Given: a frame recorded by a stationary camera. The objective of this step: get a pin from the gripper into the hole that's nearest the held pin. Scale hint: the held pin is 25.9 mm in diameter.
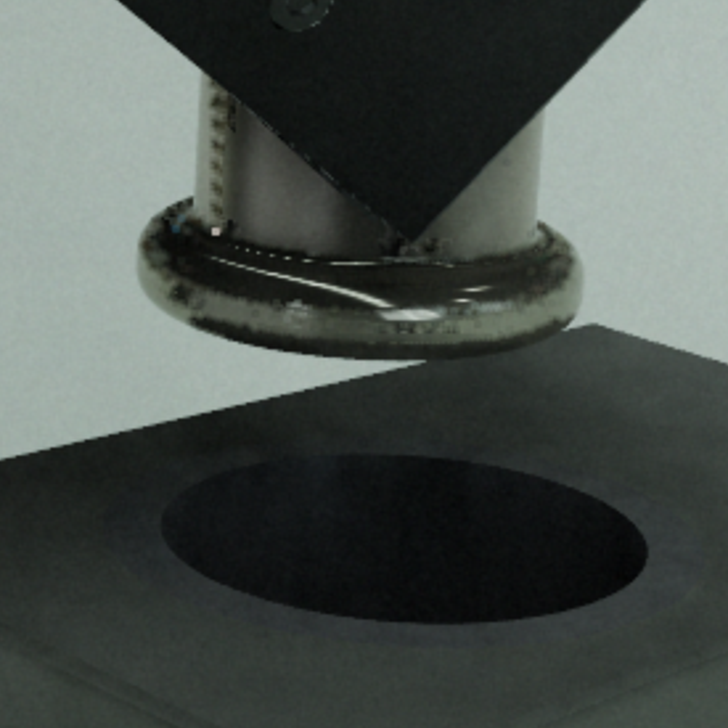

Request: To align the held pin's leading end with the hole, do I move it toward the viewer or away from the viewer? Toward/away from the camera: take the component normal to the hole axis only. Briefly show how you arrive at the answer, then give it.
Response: Leading end at (359, 305), hole at (405, 531)
Gap along the axis ≈ 10.2 mm
Pushed straight in, it lands at (348, 471)
Its miss has a component of 56.0 px away from the viewer
Scale that way ≈ 5.79 px/mm
Offset = 56.0 / 5.79 = 9.7 mm
Answer: toward
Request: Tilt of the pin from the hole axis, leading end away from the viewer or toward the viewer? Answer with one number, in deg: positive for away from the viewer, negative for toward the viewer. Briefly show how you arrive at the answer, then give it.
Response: If it were straight, the pin would be seen about 75° from end-on
It's seen about 75° from end-on
Its back end leans 75 - 75 = 0°
Answer: 0
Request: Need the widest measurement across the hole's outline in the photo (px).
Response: 488 px
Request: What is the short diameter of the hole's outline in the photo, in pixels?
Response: 167 px
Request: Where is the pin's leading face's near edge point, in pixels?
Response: (352, 367)
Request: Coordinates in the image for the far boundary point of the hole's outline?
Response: (408, 455)
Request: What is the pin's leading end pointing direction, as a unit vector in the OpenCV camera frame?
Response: [-0.08, 0.97, 0.23]
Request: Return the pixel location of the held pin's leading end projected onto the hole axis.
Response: (418, 355)
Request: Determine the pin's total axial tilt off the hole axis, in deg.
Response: 0°
